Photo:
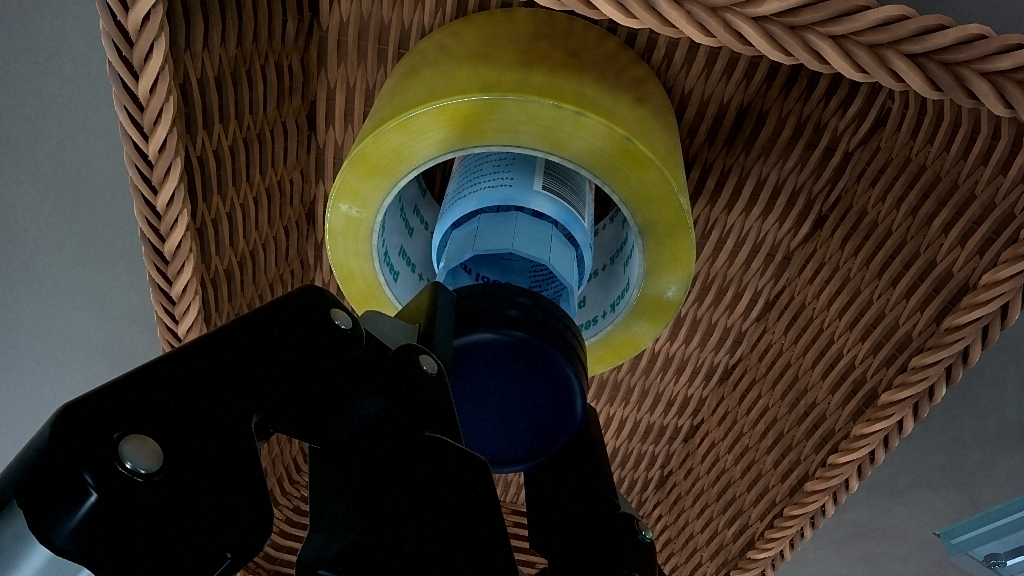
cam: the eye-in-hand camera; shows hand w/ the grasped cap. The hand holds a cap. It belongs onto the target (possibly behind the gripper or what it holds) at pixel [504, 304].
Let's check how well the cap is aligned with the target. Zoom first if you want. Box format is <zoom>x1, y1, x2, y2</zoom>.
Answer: <zoom>350, 180, 610, 440</zoom>
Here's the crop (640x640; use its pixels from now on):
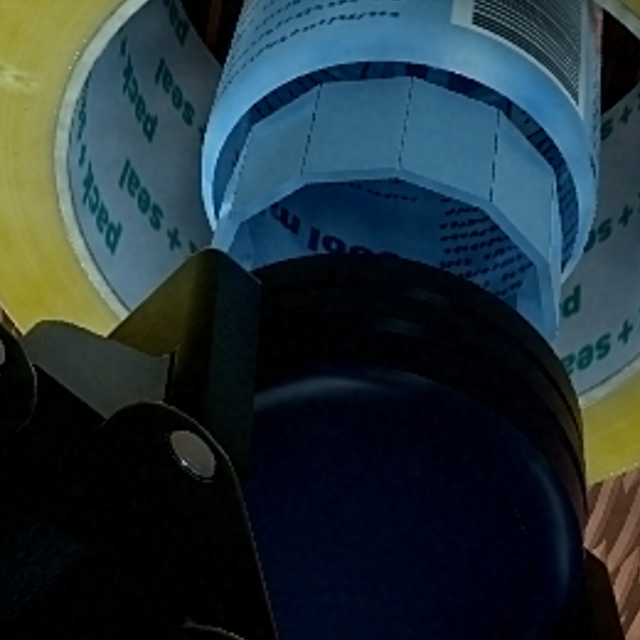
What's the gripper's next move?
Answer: Swing the cap's back end 9° further from the camera, pivoting on its leading end. Then slide it straight on.
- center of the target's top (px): (379, 307)
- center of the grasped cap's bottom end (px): (362, 435)
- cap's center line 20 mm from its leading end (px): (341, 567)
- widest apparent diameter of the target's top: 354 px
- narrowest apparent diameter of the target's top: 258 px
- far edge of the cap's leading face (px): (337, 595)
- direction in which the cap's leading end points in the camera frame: [0.08, -0.54, 0.84]
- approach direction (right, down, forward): [0.10, -0.66, 0.75]
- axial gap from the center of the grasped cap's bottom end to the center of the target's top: 19 mm
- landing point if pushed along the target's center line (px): (382, 308)
